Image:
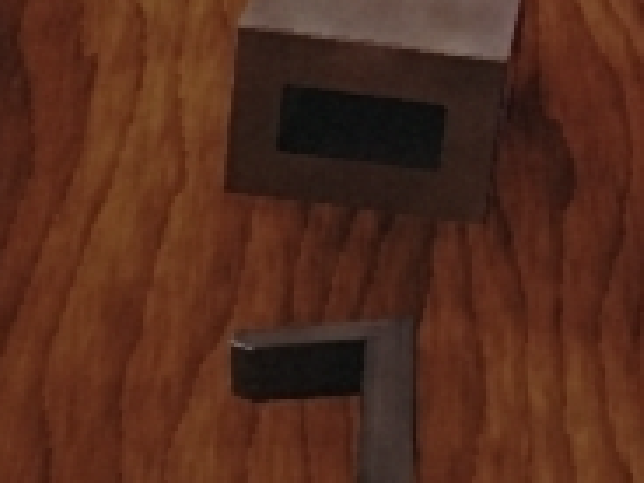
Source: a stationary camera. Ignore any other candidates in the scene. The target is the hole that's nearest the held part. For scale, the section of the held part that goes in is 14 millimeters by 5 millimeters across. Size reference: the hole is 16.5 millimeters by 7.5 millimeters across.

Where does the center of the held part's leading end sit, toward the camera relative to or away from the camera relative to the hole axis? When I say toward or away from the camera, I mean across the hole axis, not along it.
toward
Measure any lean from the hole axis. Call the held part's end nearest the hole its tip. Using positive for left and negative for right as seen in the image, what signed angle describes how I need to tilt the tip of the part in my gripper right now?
-9°
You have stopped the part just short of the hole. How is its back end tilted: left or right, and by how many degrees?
Right, 9°
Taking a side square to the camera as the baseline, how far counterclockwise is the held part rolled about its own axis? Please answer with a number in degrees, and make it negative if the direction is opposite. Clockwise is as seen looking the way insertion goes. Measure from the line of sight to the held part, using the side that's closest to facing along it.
+5
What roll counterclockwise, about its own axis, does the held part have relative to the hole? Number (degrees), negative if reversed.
+5
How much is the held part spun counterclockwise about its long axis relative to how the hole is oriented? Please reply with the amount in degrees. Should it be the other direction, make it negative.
+5
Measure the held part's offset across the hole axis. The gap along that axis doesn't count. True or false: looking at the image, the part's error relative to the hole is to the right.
True
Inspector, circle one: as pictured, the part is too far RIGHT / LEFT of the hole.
Right
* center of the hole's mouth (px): (361, 128)
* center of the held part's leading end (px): (326, 346)
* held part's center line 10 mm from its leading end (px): (315, 450)
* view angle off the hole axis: 34 deg
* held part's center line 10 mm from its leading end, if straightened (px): (292, 450)
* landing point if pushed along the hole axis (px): (401, 113)
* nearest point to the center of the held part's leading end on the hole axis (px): (274, 365)
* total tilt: 9 deg
